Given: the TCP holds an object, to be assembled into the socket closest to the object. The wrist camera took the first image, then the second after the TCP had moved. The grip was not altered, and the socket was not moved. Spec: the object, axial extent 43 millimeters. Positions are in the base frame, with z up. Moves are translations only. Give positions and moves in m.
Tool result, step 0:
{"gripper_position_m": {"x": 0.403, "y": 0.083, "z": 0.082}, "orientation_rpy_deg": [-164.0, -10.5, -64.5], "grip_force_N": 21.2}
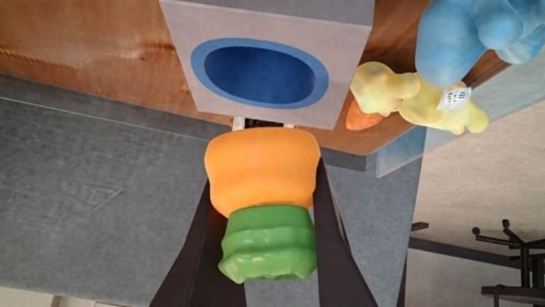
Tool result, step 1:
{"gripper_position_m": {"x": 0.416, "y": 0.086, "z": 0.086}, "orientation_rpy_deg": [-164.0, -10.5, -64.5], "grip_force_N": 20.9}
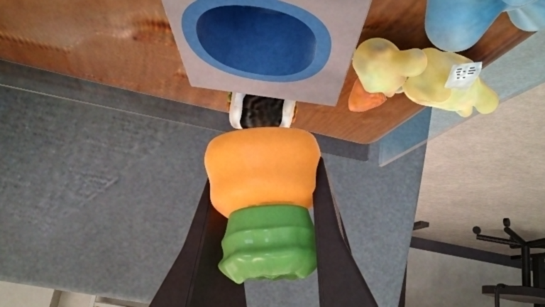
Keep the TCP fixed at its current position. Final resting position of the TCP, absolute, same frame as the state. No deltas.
{"x": 0.416, "y": 0.086, "z": 0.086}

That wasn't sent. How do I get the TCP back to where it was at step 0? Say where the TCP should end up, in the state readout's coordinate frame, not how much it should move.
{"x": 0.403, "y": 0.083, "z": 0.082}
